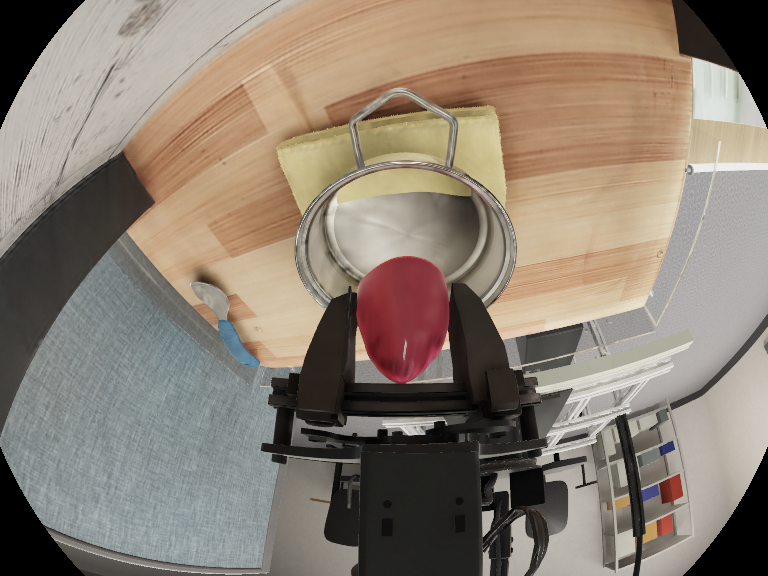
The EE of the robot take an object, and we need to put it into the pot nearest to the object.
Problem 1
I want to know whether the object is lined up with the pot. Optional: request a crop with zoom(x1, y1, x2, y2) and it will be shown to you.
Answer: zoom(230, 80, 610, 460)
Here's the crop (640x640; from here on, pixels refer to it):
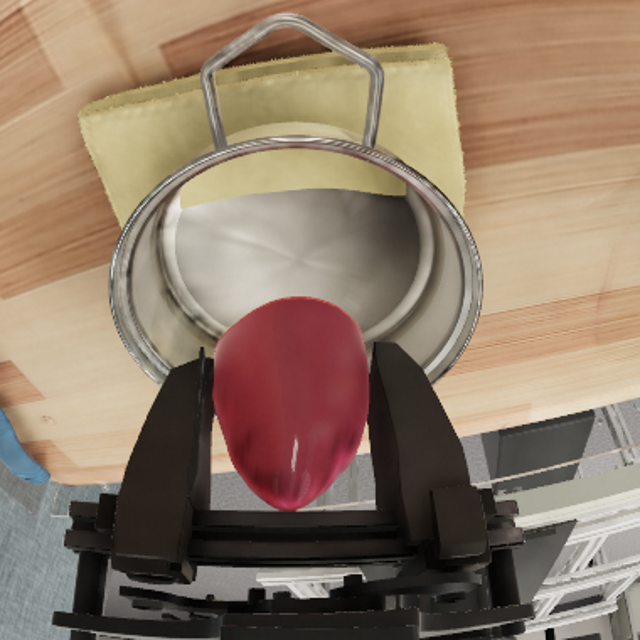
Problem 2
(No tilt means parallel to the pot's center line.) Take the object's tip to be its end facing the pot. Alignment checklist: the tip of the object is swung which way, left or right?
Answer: left
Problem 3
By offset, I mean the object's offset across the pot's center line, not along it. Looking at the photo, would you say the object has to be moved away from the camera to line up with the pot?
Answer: No
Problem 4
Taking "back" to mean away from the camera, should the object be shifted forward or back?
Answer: forward
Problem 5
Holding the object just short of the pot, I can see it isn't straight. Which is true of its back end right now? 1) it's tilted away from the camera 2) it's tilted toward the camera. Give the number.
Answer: 1
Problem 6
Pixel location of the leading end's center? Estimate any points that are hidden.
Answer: (291, 351)
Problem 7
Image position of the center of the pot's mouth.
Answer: (293, 321)
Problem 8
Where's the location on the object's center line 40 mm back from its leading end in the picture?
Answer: (296, 494)
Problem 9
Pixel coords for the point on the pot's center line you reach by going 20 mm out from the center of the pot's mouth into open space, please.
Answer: (290, 378)
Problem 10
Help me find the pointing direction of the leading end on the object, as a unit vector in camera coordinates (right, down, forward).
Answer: [0.01, -0.80, 0.60]
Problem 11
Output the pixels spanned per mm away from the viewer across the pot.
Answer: 2.8
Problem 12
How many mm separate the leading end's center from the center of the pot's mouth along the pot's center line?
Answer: 4 mm
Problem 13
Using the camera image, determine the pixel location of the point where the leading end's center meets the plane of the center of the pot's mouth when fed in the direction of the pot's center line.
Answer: (292, 341)
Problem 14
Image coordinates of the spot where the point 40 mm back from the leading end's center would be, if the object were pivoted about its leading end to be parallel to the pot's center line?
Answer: (285, 485)
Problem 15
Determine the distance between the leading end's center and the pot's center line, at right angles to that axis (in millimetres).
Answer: 8 mm
